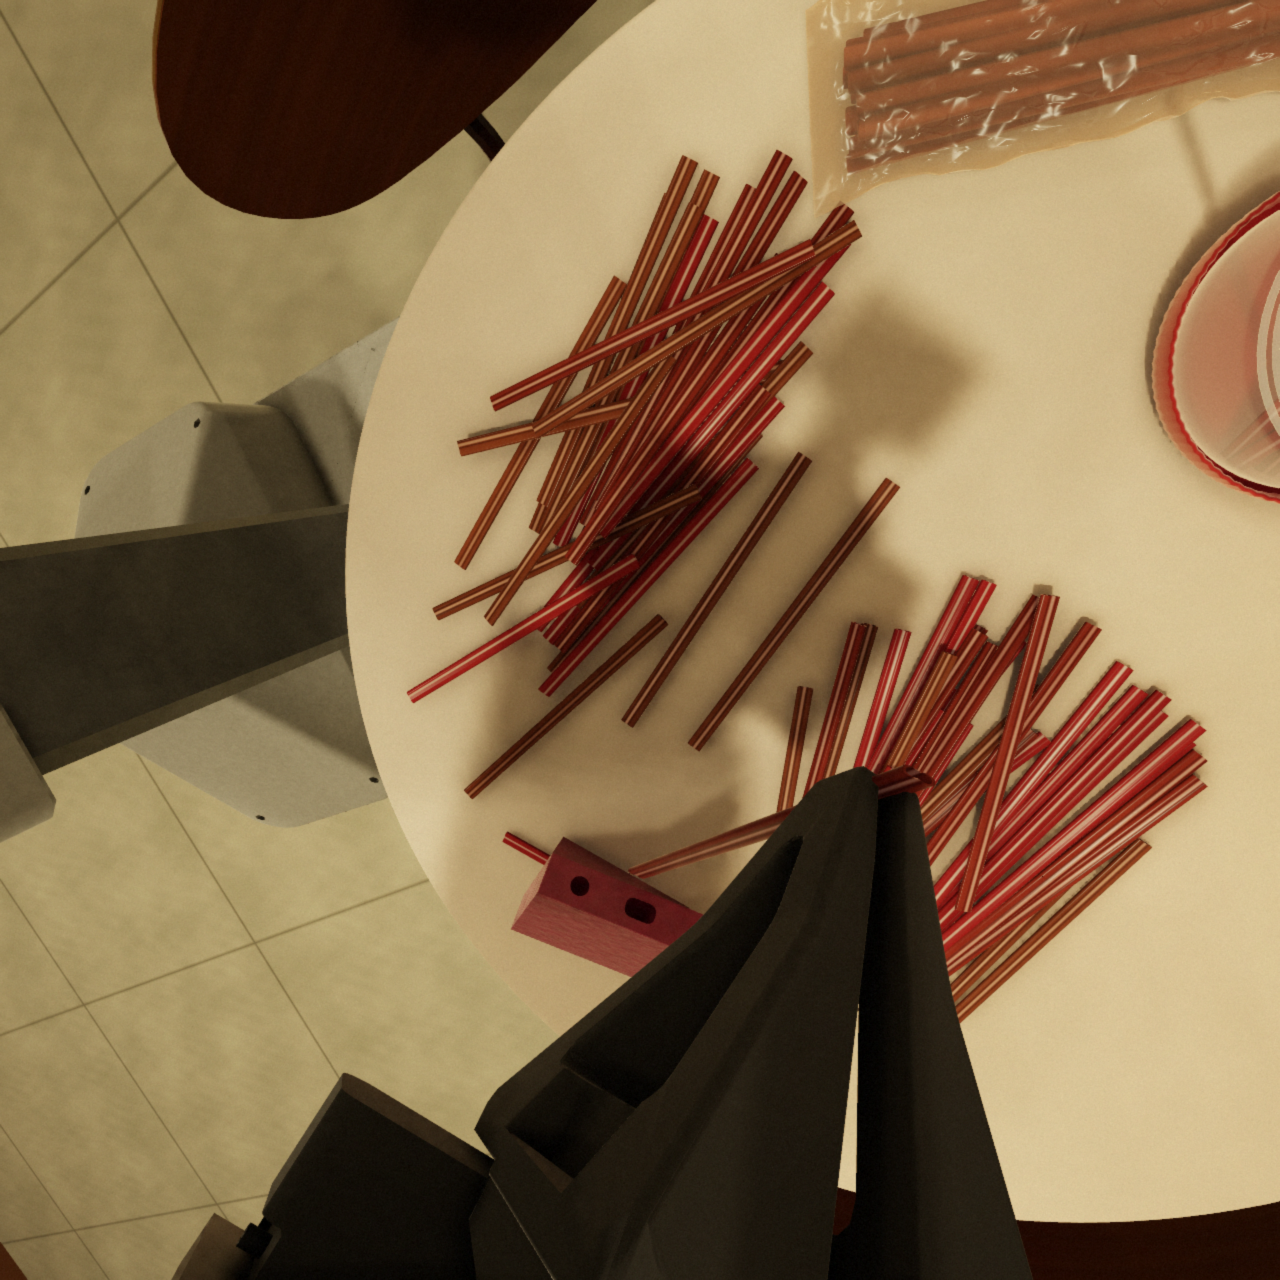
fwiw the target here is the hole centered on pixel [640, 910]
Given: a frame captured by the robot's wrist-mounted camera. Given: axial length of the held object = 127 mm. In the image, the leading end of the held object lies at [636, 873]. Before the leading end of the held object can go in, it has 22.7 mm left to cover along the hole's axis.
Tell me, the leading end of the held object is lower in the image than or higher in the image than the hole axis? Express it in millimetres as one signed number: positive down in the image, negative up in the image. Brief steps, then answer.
Leading end at [636, 873], hole at [640, 910]
Gap along the axis ≈ 22.7 mm
Pushed straight in, it lands at [616, 891]
Its miss has a component of 16.8 px up in the image
Scale that way ≈ 3.14 px/mm
Offset = 16.8 / 3.14 = 5.4 mm
Answer: -5.4

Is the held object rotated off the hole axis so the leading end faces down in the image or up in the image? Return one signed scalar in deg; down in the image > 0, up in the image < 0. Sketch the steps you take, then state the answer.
Leading end at [636, 873]
50 mm back along its center line: [706, 849]
If it were straight, that would be at [695, 819]
The difference has a component of 28.6 px down in the image
At about 3.98 px/mm, that's 28.6 / 3.98 = 7.2 mm
Its back end leans asin(7.2 / 50) = 8° that way, so its leading end points up in the image
Answer: -8

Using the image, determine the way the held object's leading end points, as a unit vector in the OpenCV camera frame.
[-0.34, 0.40, 0.85]
